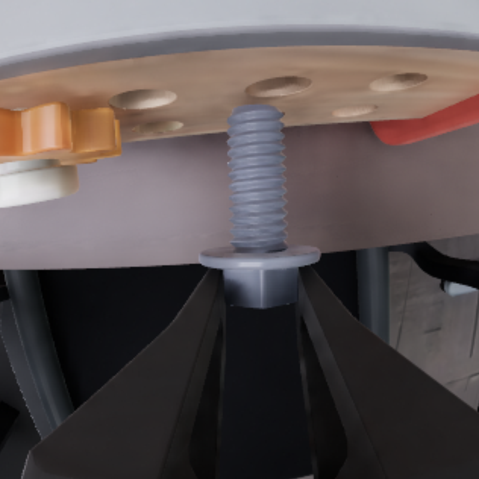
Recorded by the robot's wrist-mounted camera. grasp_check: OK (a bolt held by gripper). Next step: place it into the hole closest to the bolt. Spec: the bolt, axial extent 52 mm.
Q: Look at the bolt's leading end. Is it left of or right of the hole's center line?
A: left
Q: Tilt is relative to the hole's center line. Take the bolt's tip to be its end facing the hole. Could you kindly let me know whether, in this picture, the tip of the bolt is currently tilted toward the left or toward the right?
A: The tip is tilted toward the right.
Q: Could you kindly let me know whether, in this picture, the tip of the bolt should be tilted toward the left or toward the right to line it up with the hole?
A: The tip should be tilted toward the left.
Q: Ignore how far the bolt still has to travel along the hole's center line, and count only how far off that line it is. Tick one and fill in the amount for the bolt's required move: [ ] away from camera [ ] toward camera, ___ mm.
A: Toward camera, 8.2 mm
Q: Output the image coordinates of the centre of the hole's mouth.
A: (278,87)
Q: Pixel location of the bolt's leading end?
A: (256,109)
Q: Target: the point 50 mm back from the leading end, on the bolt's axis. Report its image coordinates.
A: (262,291)
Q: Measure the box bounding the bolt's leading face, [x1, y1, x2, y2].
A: [230, 103, 282, 115]
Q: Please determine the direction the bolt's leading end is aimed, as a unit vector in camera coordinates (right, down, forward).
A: [-0.03, -1.00, 0.05]
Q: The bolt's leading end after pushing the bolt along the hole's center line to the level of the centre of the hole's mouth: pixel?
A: (255,98)
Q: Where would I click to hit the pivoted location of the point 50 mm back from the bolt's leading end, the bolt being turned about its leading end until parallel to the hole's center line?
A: (277,290)
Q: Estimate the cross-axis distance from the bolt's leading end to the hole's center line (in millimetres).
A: 10.5 mm
